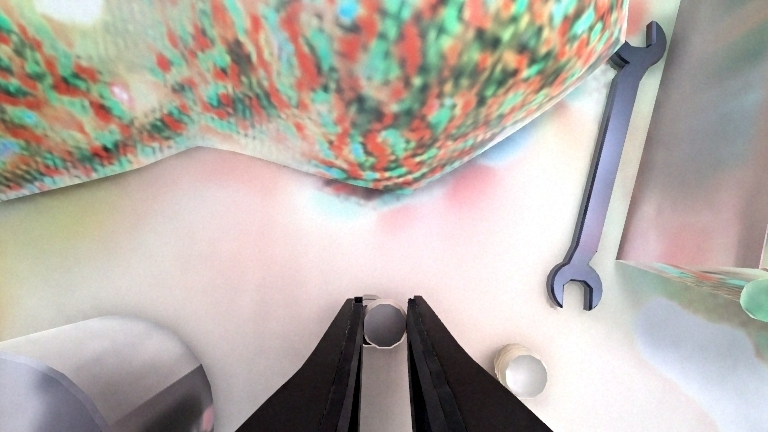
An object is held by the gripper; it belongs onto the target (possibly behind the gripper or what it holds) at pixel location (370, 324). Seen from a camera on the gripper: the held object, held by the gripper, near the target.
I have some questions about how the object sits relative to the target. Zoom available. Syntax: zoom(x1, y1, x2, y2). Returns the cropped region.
zoom(340, 270, 450, 380)
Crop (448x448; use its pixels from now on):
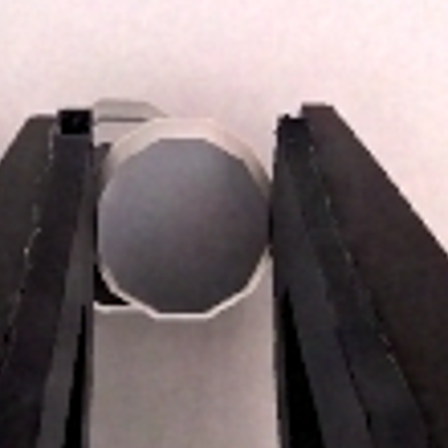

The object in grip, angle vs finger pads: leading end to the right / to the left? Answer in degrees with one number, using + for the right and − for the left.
0

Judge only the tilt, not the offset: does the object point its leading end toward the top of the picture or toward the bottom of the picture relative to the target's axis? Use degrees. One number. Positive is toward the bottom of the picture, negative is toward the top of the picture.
-1

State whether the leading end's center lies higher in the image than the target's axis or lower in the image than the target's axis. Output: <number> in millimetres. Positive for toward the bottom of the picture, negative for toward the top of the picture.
-1.8

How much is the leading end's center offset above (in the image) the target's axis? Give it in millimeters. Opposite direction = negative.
+1.8
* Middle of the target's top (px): (123, 222)
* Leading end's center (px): (181, 209)
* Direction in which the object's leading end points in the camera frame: [-0.02, 0.08, 1.00]
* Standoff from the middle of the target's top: 2.9 mm
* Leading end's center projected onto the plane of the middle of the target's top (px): (181, 200)
